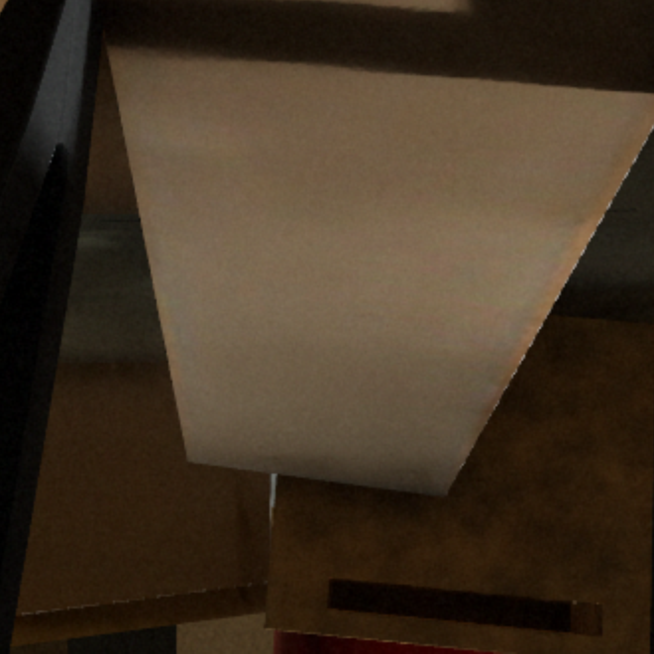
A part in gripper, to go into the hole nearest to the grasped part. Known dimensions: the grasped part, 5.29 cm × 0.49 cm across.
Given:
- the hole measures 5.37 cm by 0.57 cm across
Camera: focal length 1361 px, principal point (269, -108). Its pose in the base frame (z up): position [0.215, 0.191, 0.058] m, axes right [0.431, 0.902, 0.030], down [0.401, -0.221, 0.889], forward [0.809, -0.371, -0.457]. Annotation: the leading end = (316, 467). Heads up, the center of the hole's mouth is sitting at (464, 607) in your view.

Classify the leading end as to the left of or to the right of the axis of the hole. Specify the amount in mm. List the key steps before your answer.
Leading end at (316, 467), hole at (464, 607)
Gap along the axis ≈ 1.1 mm
Pushed straight in, it lands at (316, 467)
Its miss has a component of 142.7 px to the left
Scale that way ≈ 4.98 px/mm
Offset = 142.7 / 4.98 = 28.7 mm
=> 28.7 mm left

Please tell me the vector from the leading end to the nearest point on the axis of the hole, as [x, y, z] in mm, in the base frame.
[11.7, 25.3, 26.3]

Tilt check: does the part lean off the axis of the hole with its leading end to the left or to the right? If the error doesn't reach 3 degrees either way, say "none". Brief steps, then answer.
Leading end at (316, 467)
50 mm back along its center line: (324, 411)
If it were straight, that would be at (321, 443)
The difference has a component of 2.9 px to the right
At about 5.78 px/mm, that's 2.9 / 5.78 = 0.5 mm
Its back end leans asin(0.5 / 50) = 1° that way, so its leading end points to the left
=> none

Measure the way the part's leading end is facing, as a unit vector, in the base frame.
[0.90, -0.43, 0.10]

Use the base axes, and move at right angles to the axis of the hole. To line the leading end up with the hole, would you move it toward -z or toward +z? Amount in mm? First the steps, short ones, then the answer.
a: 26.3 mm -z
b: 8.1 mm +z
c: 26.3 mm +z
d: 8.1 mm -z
Move to the right ≈ 28.7 mm, along [0.42, 0.91, 0.03]
Move toward the bottom of the picture ≈ 25.4 mm, along [-0.01, -0.03, 1.00]
z: 28.7 × 0.03 + 25.4 × 1.0 = 26.3 mm
=> c

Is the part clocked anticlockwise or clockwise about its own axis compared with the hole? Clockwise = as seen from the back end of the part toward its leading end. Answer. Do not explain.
Clockwise

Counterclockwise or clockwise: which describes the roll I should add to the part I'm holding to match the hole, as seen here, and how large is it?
Counterclockwise, 2°.

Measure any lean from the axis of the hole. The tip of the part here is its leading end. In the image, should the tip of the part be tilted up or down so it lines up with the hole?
up

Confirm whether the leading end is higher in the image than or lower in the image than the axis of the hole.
Higher

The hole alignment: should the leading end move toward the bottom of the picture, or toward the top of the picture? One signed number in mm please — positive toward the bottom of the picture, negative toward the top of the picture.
25.4
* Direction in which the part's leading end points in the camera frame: [0.00, 0.55, 0.84]
